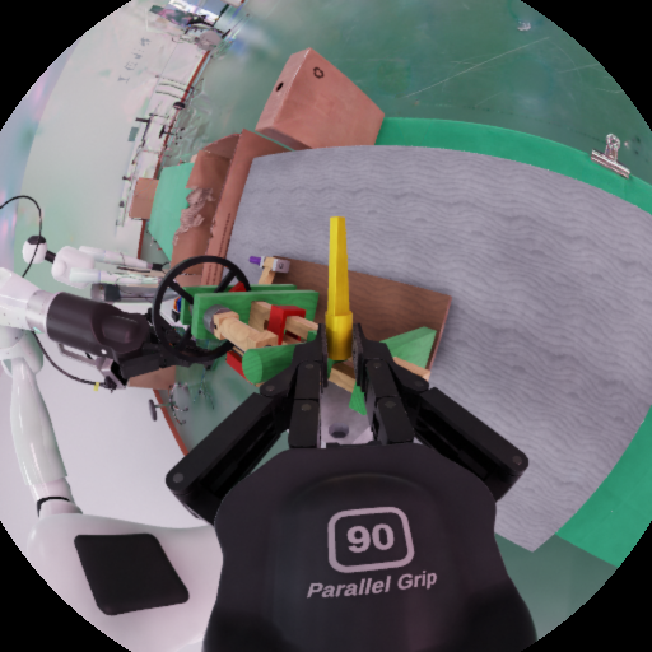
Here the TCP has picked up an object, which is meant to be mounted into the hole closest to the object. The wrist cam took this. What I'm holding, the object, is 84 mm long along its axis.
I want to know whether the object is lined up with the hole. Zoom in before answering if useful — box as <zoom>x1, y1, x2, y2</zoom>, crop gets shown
<zoom>210, 250, 480, 520</zoom>
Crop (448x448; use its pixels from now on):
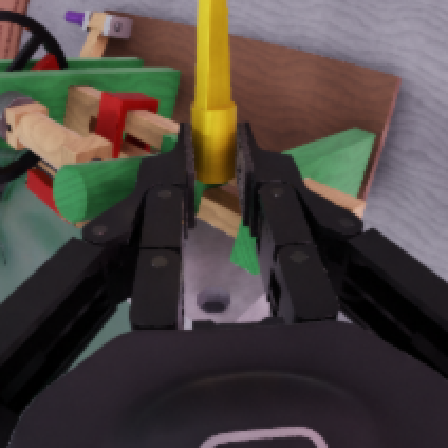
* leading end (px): (213, 174)
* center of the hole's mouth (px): (213, 299)
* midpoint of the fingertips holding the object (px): (213, 142)
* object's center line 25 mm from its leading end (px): (213, 112)
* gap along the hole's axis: 81.2 mm
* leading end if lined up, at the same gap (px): (213, 170)
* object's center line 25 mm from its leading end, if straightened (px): (213, 117)
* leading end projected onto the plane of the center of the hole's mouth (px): (213, 304)
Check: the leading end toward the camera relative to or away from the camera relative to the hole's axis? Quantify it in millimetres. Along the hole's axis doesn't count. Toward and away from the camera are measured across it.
3.3 mm toward
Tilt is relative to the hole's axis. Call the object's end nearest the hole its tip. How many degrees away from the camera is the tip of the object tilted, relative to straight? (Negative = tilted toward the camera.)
-11°
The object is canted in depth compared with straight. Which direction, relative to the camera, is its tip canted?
Toward the camera
